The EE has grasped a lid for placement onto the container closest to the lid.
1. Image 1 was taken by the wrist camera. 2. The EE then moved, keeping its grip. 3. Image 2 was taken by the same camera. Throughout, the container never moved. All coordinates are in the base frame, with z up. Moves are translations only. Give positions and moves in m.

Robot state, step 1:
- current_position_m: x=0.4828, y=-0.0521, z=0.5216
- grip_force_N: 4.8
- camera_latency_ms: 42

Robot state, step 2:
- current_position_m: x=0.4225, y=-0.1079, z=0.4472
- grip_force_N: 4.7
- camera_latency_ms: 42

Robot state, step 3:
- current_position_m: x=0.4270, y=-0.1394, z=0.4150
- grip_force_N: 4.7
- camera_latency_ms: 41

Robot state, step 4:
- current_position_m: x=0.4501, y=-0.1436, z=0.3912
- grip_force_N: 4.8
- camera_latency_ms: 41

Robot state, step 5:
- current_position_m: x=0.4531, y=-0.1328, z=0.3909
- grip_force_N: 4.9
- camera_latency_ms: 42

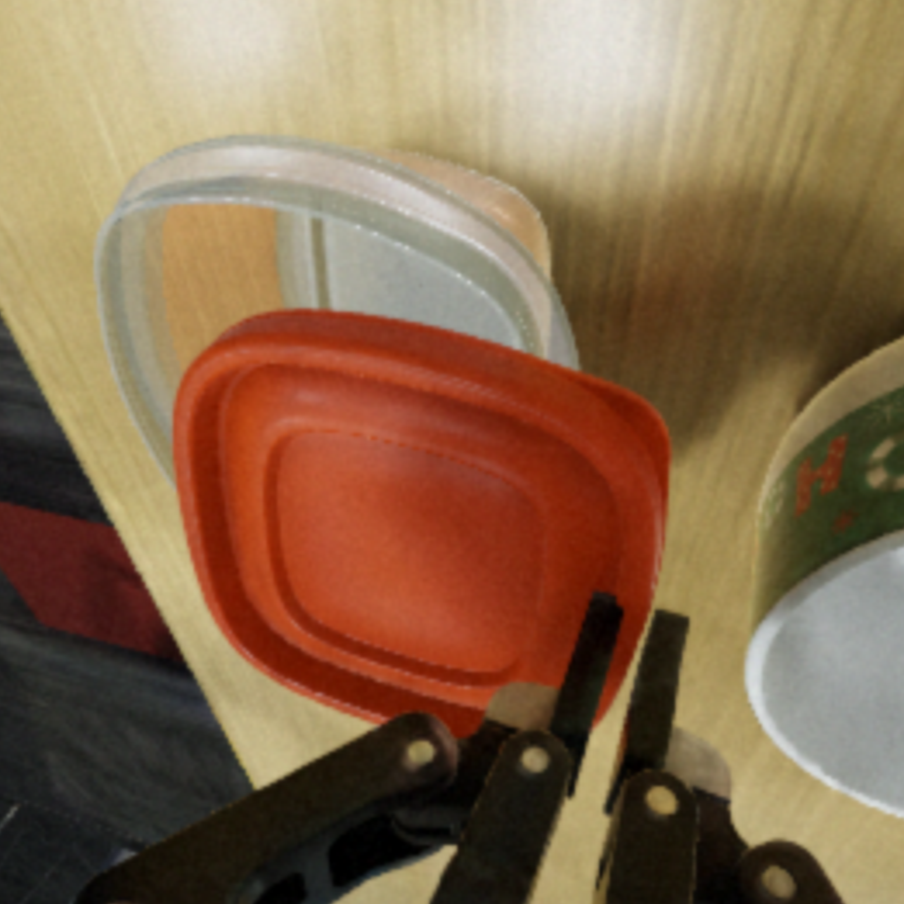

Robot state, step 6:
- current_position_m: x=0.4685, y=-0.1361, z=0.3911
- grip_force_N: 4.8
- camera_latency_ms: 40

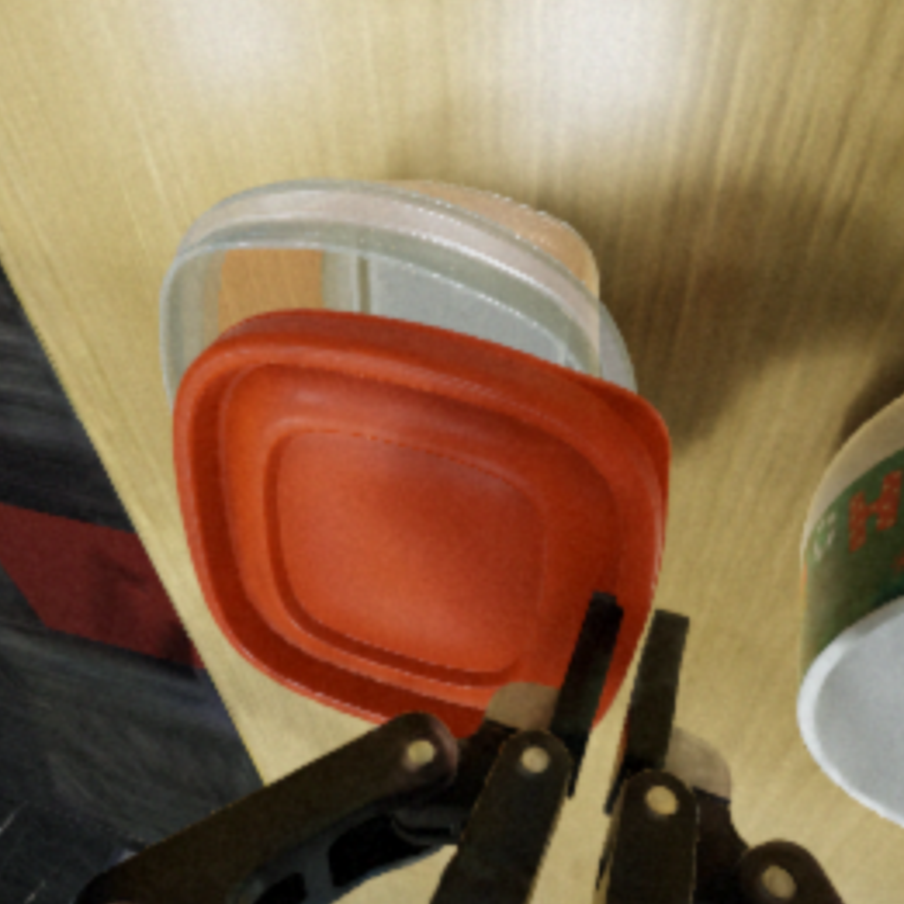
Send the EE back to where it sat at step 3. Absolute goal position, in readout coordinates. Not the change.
x=0.4270, y=-0.1394, z=0.4150
